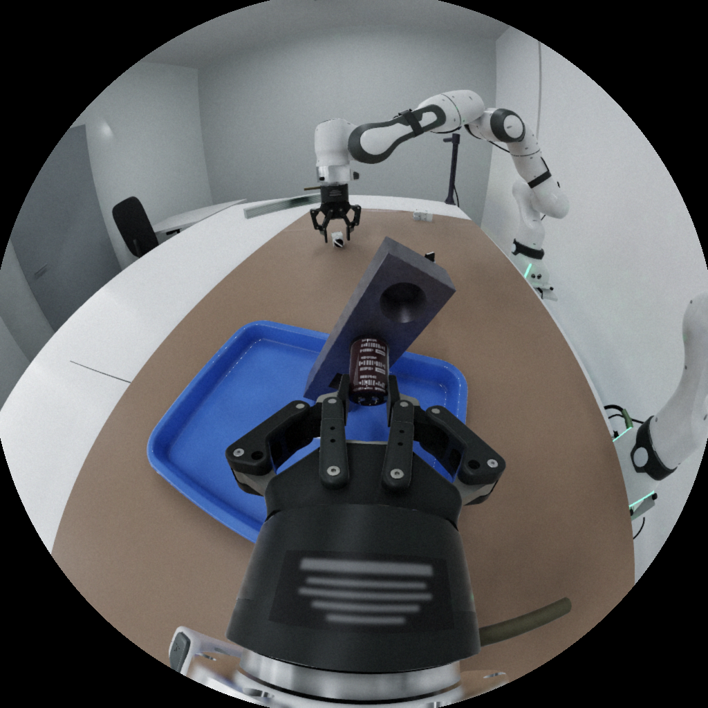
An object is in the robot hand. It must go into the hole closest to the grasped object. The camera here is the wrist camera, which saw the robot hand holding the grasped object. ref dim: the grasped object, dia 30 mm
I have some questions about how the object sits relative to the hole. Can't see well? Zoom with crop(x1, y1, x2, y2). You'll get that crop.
crop(300, 280, 450, 430)
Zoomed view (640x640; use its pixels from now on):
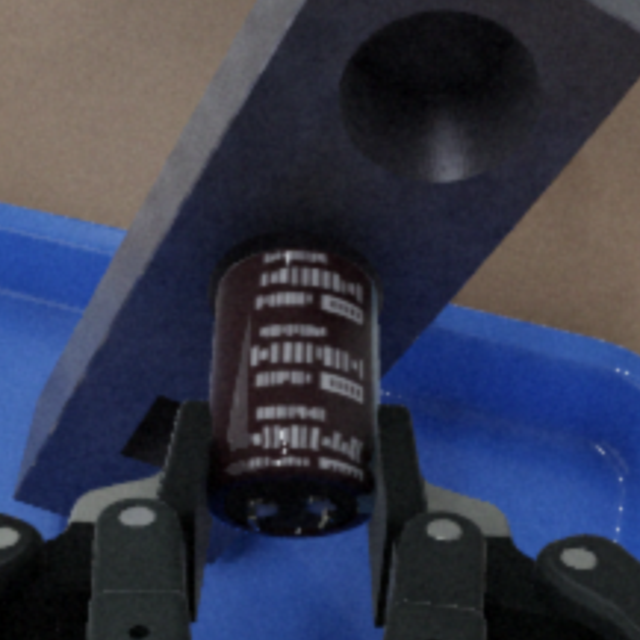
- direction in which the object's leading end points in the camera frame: [0.06, -0.83, 0.55]
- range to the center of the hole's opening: 21.1 cm
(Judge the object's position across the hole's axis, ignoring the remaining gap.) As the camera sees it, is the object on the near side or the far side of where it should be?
the near side
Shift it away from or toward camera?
Away
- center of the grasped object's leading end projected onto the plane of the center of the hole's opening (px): (298, 269)
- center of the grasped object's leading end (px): (297, 292)
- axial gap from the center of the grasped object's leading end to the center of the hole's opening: 6.4 mm
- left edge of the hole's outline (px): (207, 294)
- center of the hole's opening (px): (295, 298)
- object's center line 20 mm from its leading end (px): (294, 384)
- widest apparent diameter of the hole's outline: 176 px
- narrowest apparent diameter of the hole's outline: 127 px
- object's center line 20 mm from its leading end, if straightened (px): (293, 370)
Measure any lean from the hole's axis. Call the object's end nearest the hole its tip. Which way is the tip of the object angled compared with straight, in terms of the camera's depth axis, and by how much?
Toward the camera, 12°
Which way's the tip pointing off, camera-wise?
Toward the camera.
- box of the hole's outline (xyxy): [208, 230, 383, 358]
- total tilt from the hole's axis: 12 degrees
